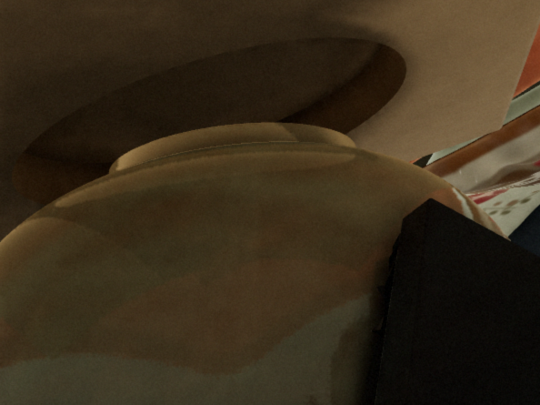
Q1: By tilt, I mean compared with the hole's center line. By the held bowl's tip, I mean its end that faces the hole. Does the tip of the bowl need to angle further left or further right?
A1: Further left
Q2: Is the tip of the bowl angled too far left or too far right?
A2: Too far right
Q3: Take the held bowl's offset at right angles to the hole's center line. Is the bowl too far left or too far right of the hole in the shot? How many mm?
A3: Right, 1 mm
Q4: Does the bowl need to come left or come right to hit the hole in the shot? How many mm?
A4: Left, 1 mm
